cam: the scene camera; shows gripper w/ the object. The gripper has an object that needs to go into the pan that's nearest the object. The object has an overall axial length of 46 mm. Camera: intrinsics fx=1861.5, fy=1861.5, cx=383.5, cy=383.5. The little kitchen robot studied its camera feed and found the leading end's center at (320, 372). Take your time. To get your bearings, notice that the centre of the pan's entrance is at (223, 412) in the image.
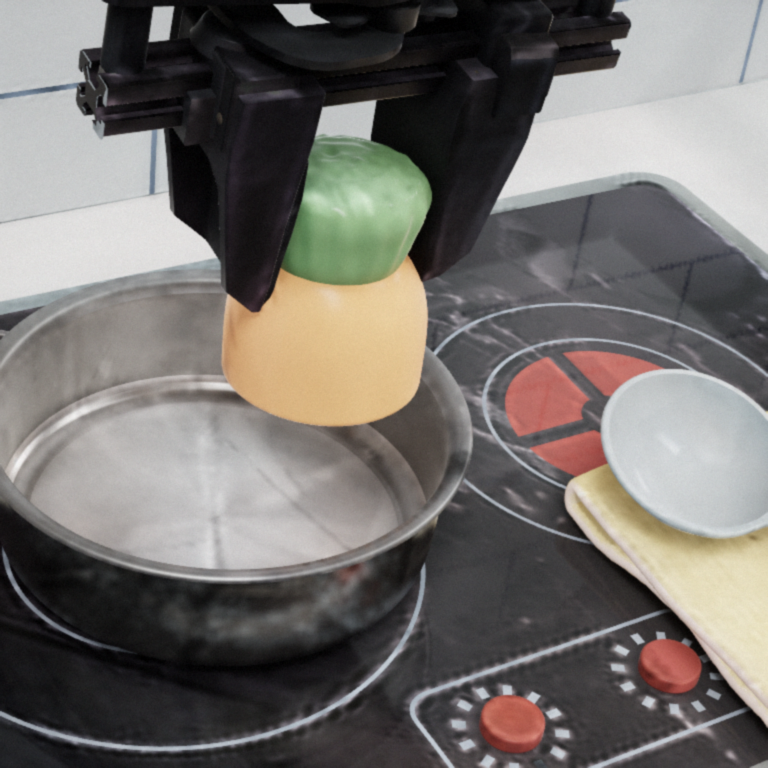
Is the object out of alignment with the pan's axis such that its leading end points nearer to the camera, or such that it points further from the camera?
Nearer
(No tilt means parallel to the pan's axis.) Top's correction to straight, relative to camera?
4.4° toward the camera.
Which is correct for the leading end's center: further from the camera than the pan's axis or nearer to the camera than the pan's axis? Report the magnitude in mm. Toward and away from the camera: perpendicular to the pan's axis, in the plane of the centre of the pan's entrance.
3.3 mm nearer
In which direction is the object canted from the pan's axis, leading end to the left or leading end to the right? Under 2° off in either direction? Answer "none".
none
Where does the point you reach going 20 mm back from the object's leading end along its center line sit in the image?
(330, 279)
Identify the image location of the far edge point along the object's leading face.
(324, 321)
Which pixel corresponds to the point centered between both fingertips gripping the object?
(319, 255)
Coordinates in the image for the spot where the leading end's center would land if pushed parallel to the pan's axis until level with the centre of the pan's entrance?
(313, 432)
